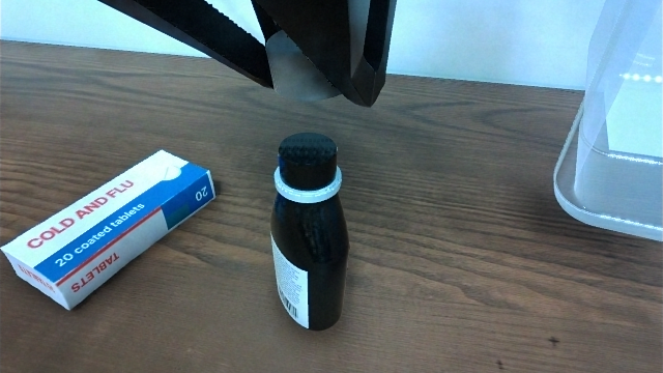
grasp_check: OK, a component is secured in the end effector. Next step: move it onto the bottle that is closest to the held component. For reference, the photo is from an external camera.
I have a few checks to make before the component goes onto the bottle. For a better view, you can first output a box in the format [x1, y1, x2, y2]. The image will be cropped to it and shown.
[220, 40, 440, 260]
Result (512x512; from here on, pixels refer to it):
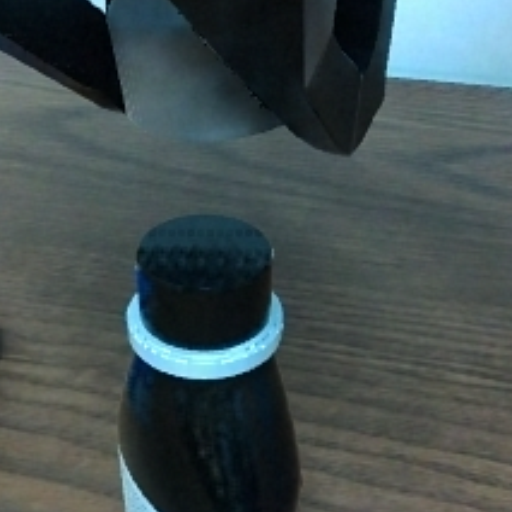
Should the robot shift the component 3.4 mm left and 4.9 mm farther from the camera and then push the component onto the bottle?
Not yet. Tilt the component's top 8° right, pivoting on its leading end. Then make that move, and guide it straight on.
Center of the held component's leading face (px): (225, 93)
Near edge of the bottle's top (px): (204, 290)
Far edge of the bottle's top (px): (205, 212)
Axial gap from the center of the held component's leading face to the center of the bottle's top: 31.4 mm
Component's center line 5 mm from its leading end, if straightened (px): (225, 60)
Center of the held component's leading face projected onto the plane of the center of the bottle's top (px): (224, 264)
